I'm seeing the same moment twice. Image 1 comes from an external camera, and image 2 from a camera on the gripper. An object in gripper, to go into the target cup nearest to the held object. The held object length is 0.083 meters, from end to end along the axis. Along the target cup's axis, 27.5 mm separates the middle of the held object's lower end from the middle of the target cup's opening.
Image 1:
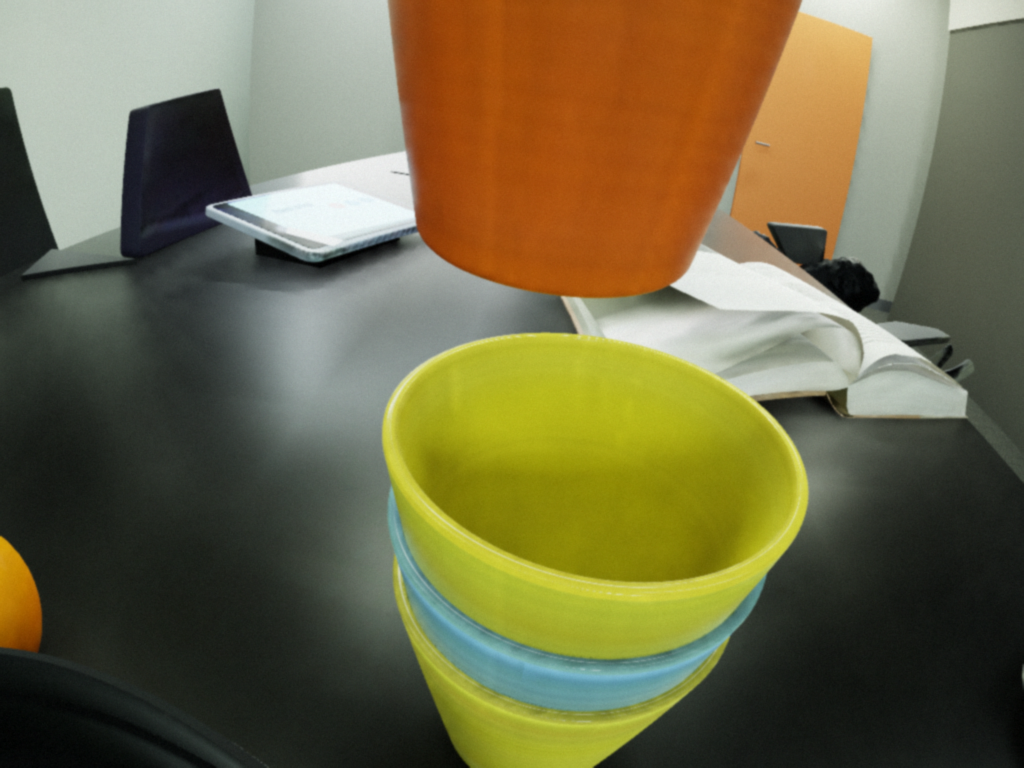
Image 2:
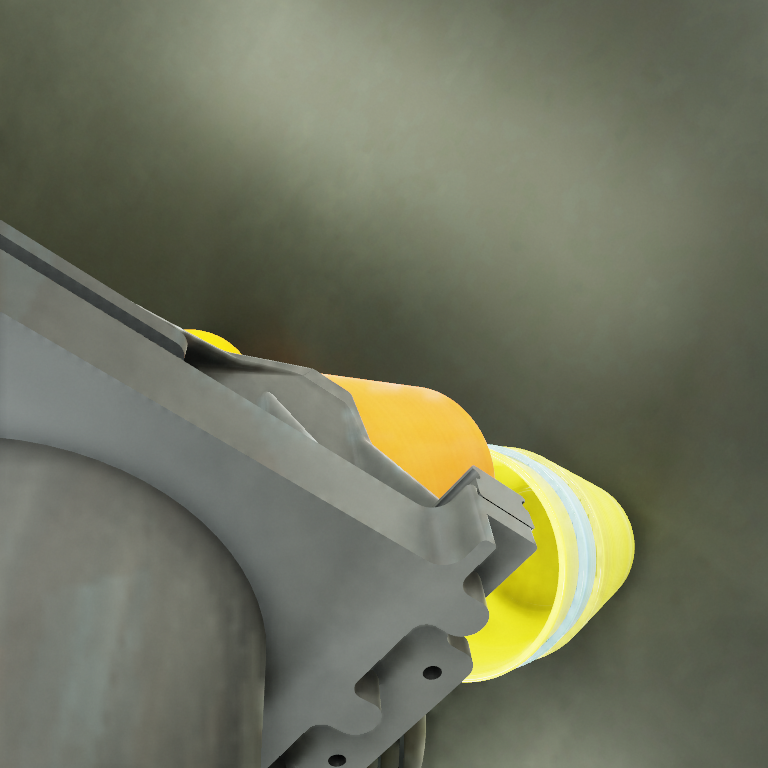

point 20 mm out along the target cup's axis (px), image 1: (626, 319)
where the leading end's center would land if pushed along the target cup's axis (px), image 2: (458, 476)
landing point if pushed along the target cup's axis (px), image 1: (539, 355)

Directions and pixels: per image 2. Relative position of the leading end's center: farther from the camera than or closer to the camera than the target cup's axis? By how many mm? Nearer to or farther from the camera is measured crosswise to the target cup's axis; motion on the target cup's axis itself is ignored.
closer, 4 mm
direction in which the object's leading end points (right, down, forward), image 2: [0.58, -0.07, 0.81]
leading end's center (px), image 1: (555, 232)

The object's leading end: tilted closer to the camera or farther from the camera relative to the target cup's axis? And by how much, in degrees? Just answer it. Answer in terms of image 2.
closer, 5 deg

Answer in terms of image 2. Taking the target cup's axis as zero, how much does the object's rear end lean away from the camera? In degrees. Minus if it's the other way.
5
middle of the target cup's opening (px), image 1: (605, 422)
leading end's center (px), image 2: (418, 475)

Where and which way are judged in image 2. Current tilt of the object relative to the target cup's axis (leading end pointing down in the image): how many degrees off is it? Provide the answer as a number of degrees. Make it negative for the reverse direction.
-9
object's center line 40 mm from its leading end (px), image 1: (583, 32)
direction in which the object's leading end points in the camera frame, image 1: [-0.09, 0.77, 0.64]
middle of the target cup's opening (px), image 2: (452, 560)

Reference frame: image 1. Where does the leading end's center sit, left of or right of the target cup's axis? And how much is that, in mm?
left, 15 mm

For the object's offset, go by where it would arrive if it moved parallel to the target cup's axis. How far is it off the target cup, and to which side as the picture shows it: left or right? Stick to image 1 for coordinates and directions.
15 mm to the left
